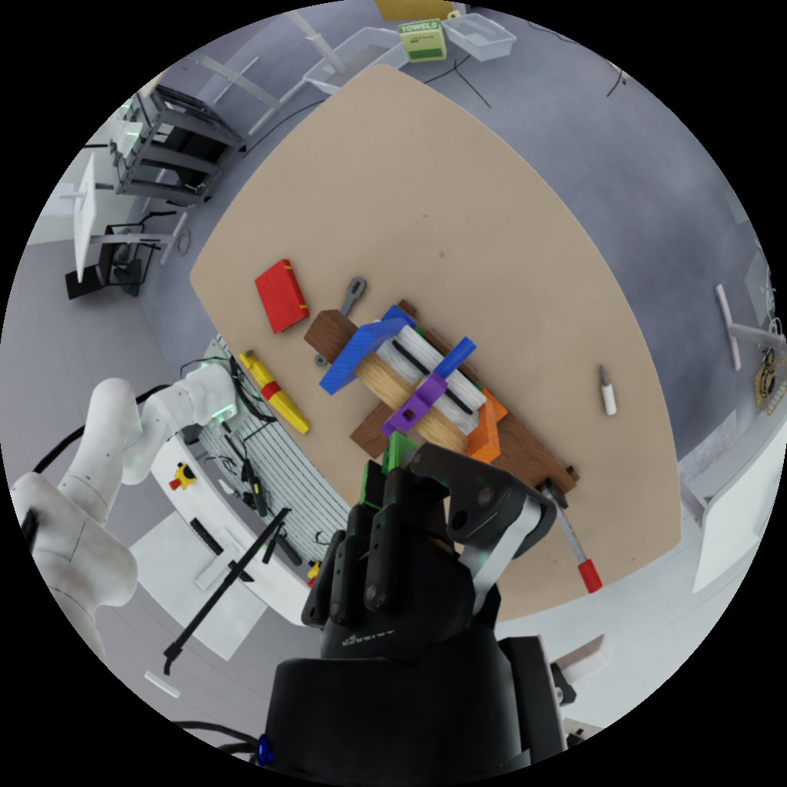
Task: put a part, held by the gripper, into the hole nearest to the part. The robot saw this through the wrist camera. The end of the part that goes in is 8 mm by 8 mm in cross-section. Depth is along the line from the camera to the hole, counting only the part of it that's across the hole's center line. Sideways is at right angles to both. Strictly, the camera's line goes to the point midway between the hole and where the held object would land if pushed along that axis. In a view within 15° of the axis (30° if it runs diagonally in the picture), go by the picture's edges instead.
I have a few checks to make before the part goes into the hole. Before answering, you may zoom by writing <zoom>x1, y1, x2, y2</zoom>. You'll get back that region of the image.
<zoom>360, 380, 460, 480</zoom>
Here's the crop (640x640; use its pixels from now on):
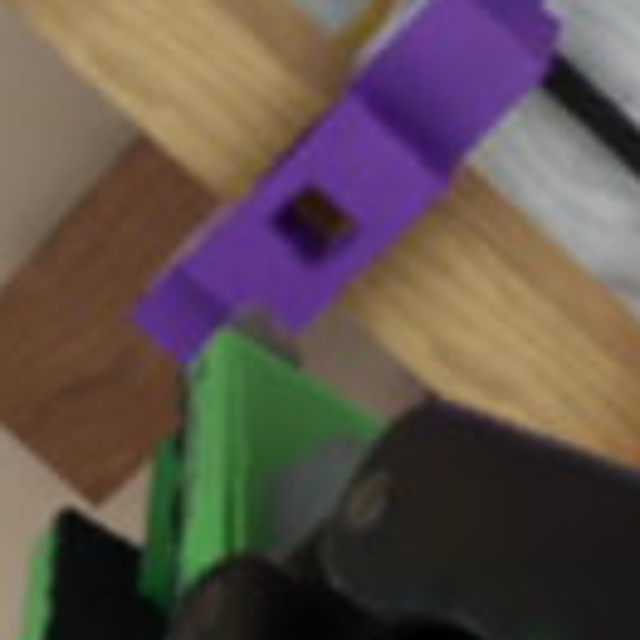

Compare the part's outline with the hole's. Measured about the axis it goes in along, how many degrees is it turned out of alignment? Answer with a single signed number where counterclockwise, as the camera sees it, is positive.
-12 degrees

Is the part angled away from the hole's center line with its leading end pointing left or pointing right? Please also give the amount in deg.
Unclear from this view: somewhere between 42° left and 6° left. I'd look again from closer, or from another side.

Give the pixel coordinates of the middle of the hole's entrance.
(310, 228)

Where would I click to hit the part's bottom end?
(253, 324)

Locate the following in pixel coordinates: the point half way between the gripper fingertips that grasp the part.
(217, 477)

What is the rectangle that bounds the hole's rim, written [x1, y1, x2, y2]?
[263, 182, 358, 273]

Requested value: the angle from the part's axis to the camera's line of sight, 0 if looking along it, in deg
30

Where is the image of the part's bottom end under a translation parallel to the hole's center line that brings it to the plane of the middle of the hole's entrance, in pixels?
(311, 226)

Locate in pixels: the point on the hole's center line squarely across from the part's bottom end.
(253, 326)
